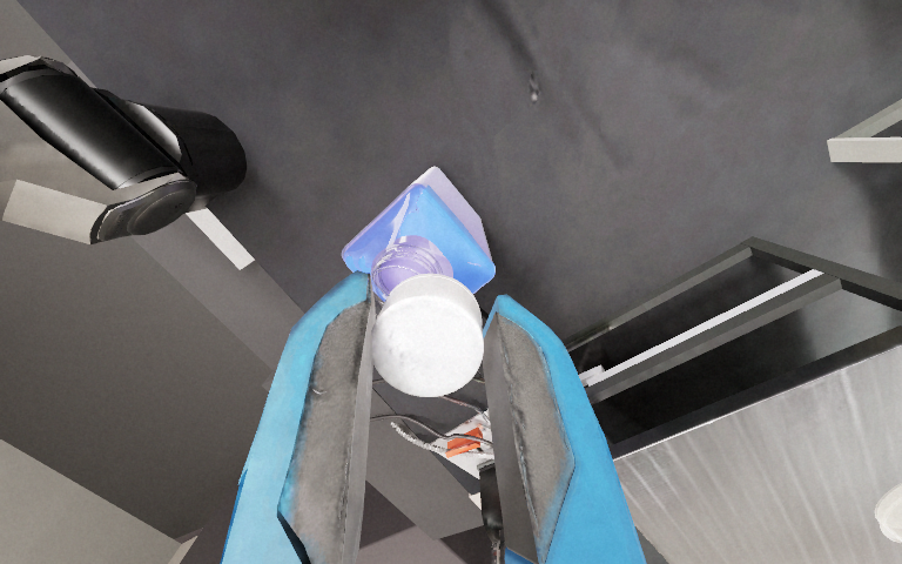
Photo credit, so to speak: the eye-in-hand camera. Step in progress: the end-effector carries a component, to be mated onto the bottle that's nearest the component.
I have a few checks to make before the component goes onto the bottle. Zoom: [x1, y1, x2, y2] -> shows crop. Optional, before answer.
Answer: [310, 150, 580, 420]
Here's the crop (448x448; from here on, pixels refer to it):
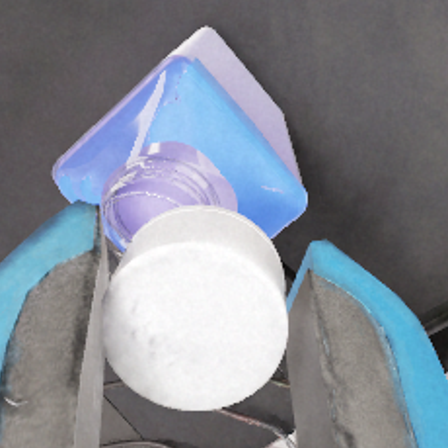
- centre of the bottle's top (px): (147, 246)
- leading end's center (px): (201, 283)
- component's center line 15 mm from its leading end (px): (195, 313)
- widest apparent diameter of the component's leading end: 164 px
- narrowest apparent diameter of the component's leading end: 150 px
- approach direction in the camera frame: [0.03, -0.42, 0.91]
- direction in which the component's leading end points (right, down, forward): [0.02, -0.31, 0.95]
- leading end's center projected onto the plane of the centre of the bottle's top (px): (207, 247)
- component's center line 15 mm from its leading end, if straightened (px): (195, 320)

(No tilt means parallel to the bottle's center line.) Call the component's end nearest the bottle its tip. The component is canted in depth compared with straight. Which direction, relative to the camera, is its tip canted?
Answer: Away from the camera

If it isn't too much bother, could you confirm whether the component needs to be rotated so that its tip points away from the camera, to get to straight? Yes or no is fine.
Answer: No

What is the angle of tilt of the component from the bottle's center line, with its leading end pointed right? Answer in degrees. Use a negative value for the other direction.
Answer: 1.7

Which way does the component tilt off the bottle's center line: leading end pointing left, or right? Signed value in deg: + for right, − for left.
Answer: 1.7
